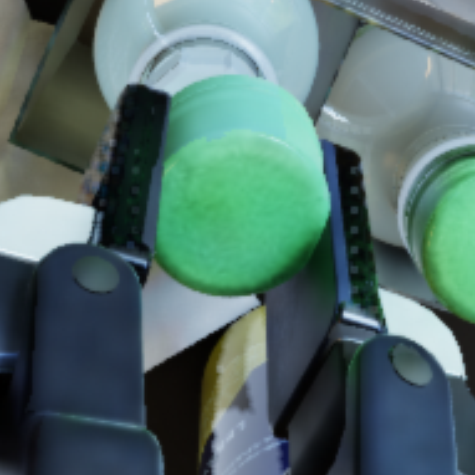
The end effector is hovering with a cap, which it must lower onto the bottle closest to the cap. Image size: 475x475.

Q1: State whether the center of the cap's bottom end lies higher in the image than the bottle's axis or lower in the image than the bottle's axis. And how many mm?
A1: Lower, 1 mm
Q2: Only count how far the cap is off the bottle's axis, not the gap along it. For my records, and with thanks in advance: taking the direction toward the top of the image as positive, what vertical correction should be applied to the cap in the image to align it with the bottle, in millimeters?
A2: +1 mm
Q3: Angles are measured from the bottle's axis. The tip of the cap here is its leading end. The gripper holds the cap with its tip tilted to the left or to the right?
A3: The tip is tilted to the left.
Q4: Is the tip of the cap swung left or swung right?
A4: It's swung left.
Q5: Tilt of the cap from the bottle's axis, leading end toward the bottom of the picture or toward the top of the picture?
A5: Up
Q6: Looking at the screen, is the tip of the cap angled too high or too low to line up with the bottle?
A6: Too high
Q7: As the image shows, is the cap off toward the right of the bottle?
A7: Yes
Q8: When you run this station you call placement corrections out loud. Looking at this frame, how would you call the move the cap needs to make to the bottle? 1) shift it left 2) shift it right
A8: 1
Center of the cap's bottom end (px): [230, 155]
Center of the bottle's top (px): [200, 126]
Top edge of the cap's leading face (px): [230, 73]
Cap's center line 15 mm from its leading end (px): [235, 208]
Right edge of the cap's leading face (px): [318, 151]
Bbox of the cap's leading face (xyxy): [140, 73, 317, 234]
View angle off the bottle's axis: 14 degrees
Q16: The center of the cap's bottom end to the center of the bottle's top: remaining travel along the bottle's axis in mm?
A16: Hard to tell when looking along the axis: roughly 9 to 28 mm. A look from the side would help.
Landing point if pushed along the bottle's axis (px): [229, 134]
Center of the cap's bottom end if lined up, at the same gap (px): [198, 146]
